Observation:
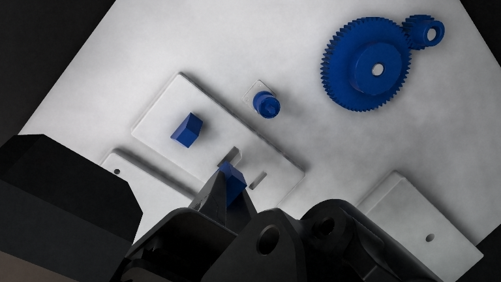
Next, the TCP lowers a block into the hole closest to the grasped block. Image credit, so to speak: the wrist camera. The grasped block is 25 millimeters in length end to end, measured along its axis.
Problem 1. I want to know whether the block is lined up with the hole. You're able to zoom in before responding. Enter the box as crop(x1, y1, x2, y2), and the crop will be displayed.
crop(170, 120, 270, 220)
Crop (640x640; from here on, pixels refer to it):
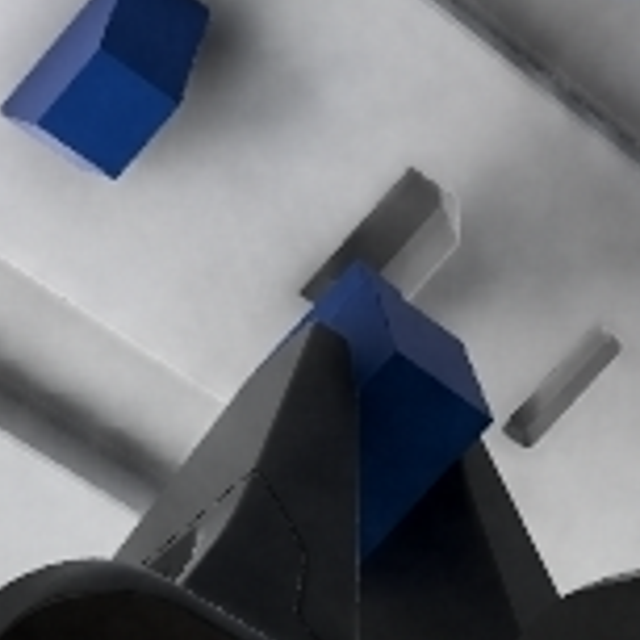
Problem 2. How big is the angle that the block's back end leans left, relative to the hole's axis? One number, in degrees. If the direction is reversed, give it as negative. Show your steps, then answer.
Leading end at [333, 337]
20 mm back along its center line: [362, 437]
If it were straight, that would be at [359, 435]
The difference has a component of 2.1 px right
At about 10.66 px/mm, that's 2.1 / 10.66 = 0.2 mm
Its back end leans asin(0.2 / 20) = 1° that way, so its leading end points left
Answer: -1
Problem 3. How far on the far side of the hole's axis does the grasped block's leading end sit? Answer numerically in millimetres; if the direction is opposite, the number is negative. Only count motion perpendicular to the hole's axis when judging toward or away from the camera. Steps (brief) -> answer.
Leading end at [333, 337], hole at [389, 255]
Gap along the axis ≈ 9.5 mm
Pushed straight in, it lands at [323, 297]
Its miss has a component of 20.3 px away from the camera
Scale that way ≈ 8.26 px/mm
Offset = 20.3 / 8.26 = 2.5 mm
Answer: 2.5
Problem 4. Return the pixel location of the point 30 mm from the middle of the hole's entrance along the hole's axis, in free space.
[436, 391]
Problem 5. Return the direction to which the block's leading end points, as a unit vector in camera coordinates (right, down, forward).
[-0.22, -0.38, 0.90]
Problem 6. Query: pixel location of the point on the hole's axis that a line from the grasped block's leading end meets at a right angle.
[402, 294]
